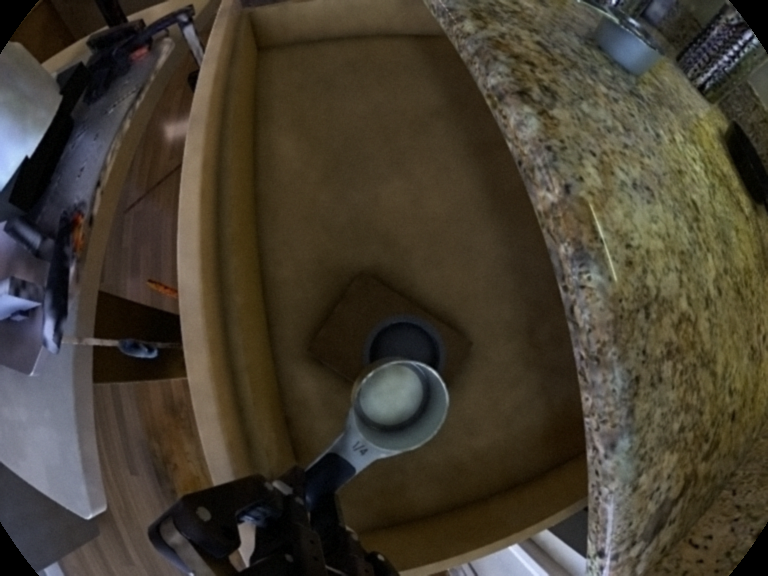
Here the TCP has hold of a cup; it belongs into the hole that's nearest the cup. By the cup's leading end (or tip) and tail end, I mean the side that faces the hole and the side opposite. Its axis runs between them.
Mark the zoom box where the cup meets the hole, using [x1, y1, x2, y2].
[240, 290, 460, 510]
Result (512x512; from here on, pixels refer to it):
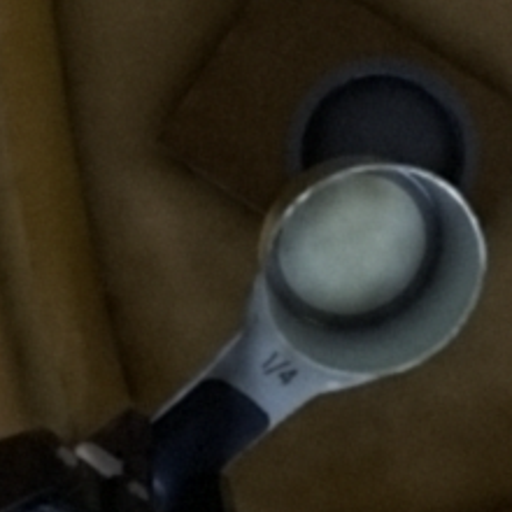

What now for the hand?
Swing the cup's tail end 7.2 deg to the left and 11.2 deg toward the top of the picture, pivoting on its leading end. Move the cup 16 mm to the right and 26 mm toward the top of the picture. Then push it straight in.
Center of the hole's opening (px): (384,153)
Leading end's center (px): (353,245)
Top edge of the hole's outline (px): (383,71)
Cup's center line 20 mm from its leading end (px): (371,269)
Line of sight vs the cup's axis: 23.4 deg
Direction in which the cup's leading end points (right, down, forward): [-0.21, 0.01, 0.98]

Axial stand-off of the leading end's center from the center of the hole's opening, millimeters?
Unclear when looking along the axis: roughly 35 to 61 mm. A look from the side would settle it.
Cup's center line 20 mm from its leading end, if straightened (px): (362,255)
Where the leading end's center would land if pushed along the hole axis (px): (339,230)
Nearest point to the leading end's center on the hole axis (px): (406,153)
